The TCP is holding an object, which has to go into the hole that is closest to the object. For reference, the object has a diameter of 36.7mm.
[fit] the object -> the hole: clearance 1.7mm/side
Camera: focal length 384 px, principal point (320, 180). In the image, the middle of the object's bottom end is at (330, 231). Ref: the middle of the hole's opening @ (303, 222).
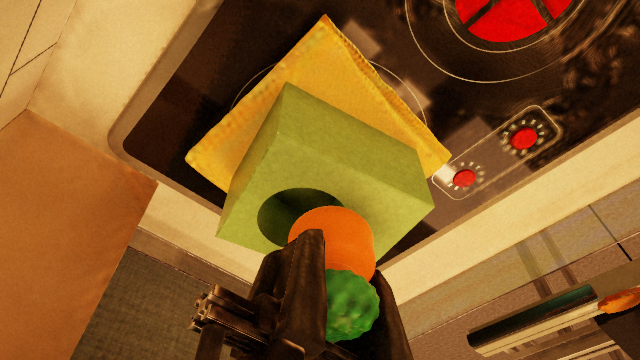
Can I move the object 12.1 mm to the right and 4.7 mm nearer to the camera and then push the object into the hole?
No. That move goes the wrong way. Move the object 12.1 mm to the left and 4.7 mm nearer to the camera. Then slide it straight in.

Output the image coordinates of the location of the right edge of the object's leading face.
(368, 232)

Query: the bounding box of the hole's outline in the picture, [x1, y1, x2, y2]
[257, 187, 349, 252]

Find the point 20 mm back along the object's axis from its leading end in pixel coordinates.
(331, 268)

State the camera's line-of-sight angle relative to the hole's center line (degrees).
46°

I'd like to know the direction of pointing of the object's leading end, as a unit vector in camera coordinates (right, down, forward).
[0.00, -0.63, 0.78]

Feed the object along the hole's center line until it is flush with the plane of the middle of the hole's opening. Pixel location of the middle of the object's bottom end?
(330, 230)
